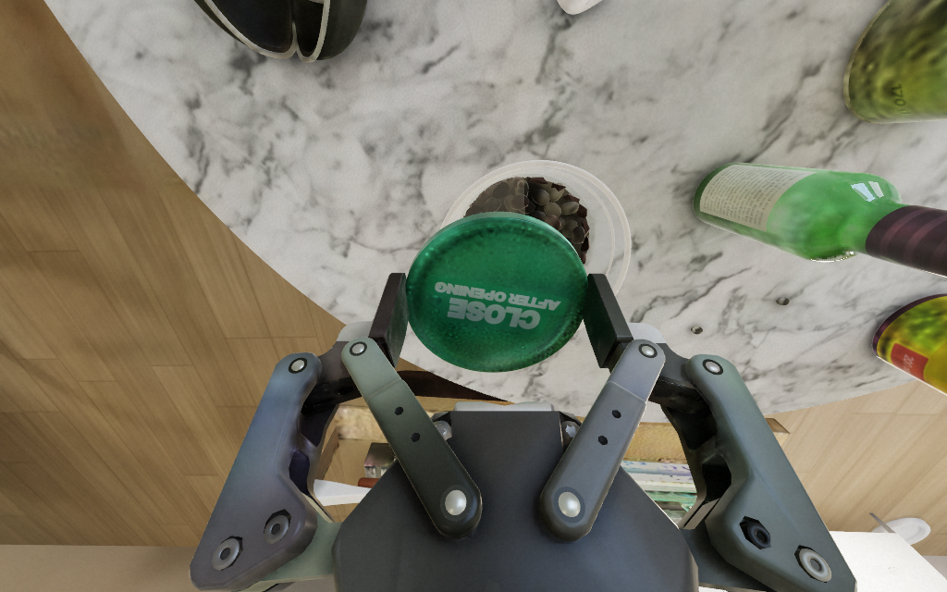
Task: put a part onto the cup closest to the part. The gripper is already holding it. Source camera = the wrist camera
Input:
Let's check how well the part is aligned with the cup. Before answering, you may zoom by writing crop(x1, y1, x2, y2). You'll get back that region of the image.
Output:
crop(300, 0, 760, 460)
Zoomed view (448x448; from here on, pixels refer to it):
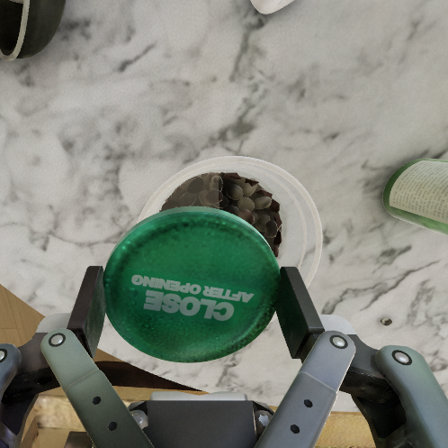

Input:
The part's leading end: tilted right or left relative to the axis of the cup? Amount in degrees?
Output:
Right, 1°

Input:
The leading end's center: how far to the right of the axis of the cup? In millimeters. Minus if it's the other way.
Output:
-21.2

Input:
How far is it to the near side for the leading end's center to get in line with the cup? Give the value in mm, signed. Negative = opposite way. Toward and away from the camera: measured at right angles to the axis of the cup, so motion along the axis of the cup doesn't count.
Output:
8.0

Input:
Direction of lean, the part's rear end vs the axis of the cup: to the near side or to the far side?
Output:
Far side

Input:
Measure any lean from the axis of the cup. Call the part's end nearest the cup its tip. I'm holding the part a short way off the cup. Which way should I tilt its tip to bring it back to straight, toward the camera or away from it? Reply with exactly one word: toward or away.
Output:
away

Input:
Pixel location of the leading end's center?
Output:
[189, 291]

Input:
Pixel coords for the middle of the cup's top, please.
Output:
[225, 259]

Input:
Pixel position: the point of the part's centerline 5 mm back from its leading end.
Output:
[190, 297]

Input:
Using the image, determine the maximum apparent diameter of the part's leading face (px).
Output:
174 px

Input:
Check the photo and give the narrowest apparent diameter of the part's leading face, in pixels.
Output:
148 px

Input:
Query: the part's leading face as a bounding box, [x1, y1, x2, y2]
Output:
[103, 206, 277, 354]

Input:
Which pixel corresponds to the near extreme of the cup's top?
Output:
[206, 159]

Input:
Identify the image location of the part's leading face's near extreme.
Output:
[166, 209]

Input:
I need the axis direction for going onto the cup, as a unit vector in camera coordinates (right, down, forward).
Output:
[0.02, -0.45, 0.89]

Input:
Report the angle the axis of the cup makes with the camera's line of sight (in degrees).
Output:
23°

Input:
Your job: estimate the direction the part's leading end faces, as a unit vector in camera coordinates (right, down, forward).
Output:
[0.01, -0.53, 0.85]

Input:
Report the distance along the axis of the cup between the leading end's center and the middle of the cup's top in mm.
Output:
11.1 mm

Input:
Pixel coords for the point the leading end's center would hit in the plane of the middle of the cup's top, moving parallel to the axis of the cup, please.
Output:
[189, 282]

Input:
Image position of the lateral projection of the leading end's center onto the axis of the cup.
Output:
[229, 267]
